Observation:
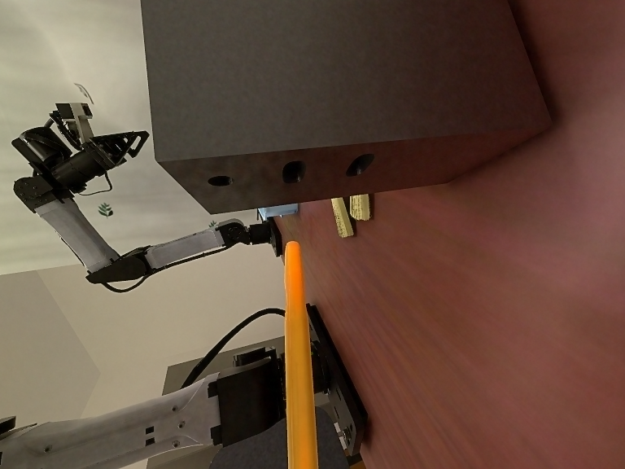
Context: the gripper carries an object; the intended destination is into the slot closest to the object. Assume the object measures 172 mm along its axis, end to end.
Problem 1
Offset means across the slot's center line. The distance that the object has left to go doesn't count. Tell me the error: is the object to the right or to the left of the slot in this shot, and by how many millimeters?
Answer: To the left, 4.2 millimeters
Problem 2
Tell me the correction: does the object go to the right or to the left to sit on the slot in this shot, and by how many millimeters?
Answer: To the right, 4.2 millimeters
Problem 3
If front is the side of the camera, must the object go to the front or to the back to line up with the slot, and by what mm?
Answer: To the back, 4.5 mm.
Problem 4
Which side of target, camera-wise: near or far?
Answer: Near.
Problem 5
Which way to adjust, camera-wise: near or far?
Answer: Far.
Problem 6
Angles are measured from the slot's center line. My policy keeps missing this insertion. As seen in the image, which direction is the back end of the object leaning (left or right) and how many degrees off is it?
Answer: Left, 7 degrees
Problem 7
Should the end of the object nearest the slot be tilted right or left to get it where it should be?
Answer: left
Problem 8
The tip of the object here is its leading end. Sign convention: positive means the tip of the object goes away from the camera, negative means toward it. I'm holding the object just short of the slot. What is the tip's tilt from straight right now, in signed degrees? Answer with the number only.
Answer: 3
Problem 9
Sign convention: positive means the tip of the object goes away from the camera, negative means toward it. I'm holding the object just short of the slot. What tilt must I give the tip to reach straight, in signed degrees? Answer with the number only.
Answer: -3
